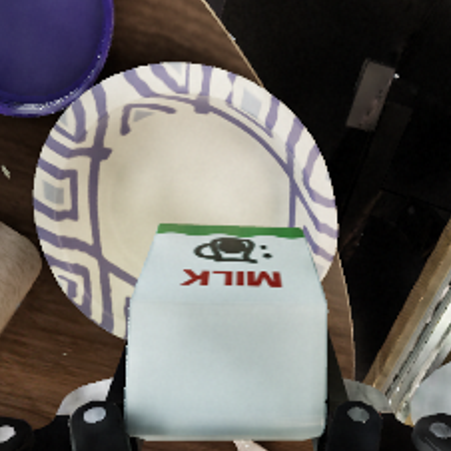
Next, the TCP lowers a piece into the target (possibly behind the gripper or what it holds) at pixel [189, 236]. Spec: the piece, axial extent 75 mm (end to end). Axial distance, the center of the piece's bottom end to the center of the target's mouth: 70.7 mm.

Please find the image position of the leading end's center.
[230, 287]
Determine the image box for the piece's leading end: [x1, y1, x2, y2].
[158, 221, 302, 342]
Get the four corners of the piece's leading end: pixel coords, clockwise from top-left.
[158, 221], [302, 226], [289, 342], [166, 339]
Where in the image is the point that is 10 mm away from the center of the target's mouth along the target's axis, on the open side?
[187, 244]
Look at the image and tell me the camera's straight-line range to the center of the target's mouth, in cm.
25.3 cm
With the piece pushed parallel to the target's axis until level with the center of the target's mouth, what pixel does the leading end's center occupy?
[230, 221]
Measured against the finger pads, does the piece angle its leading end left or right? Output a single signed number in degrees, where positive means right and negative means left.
0
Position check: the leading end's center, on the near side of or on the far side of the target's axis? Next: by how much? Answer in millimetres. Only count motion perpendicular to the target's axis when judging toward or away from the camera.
11.0 mm to the near side
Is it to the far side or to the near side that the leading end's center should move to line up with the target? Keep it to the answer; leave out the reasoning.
far side
